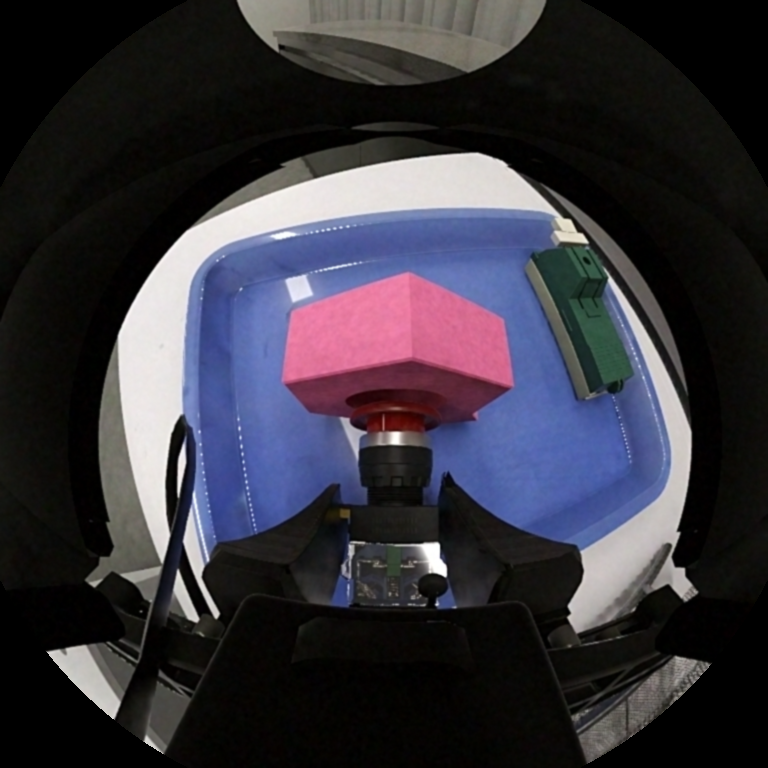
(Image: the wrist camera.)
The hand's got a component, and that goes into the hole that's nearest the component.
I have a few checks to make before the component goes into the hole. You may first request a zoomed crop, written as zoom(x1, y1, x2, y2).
zoom(190, 320, 570, 700)
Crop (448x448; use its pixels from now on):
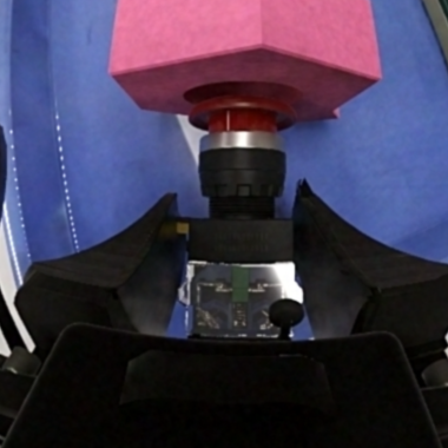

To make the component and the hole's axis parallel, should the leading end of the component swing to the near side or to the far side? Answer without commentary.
Near side

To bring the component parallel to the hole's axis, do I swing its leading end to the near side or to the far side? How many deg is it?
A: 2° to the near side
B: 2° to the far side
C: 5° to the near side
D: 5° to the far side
C

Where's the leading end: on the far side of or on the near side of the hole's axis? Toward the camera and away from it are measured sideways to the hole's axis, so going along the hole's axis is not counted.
Far side

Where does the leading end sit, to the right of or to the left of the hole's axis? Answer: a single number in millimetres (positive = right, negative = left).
-0.2
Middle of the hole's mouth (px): (243, 98)
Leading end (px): (242, 105)
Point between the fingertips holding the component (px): (238, 216)
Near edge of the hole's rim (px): (243, 80)
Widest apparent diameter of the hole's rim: 120 px
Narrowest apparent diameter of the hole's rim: 30 px
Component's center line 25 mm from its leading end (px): (242, 177)
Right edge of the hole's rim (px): (302, 97)
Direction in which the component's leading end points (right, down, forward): [0.02, -0.92, 0.39]
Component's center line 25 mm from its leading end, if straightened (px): (242, 178)
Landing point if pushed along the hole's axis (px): (242, 101)
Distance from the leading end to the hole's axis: 5.0 mm
